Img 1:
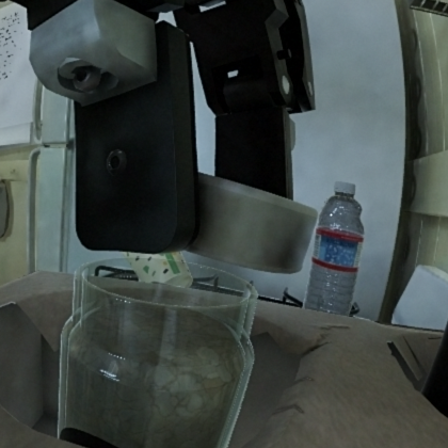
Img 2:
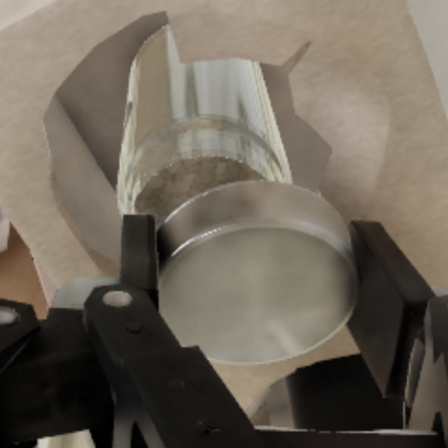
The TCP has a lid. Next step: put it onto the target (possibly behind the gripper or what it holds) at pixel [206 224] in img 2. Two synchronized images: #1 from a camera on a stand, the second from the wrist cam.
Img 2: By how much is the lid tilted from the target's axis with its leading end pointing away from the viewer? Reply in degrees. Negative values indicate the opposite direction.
-9
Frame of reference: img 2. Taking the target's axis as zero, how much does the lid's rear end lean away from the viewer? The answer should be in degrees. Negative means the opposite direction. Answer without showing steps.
9
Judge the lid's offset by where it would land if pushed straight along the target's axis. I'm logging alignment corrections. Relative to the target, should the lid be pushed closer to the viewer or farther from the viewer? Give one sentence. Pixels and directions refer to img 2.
It should be pushed closer to the viewer.
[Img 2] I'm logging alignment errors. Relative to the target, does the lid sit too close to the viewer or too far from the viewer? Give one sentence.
It sits too far from the viewer.
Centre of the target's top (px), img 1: (166,277)
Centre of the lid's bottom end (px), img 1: (205,234)
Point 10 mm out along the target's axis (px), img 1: (172,229)
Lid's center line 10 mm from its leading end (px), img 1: (217,191)
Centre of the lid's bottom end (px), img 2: (248,258)
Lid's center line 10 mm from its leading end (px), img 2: (254,290)
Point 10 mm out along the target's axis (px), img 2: (208,248)
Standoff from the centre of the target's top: 9 mm
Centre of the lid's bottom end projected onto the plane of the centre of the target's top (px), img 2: (245,236)
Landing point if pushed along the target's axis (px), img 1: (200,274)
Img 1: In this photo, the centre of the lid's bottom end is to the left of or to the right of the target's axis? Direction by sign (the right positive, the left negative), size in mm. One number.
7
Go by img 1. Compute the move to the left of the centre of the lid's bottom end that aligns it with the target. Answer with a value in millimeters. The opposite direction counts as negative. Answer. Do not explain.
7
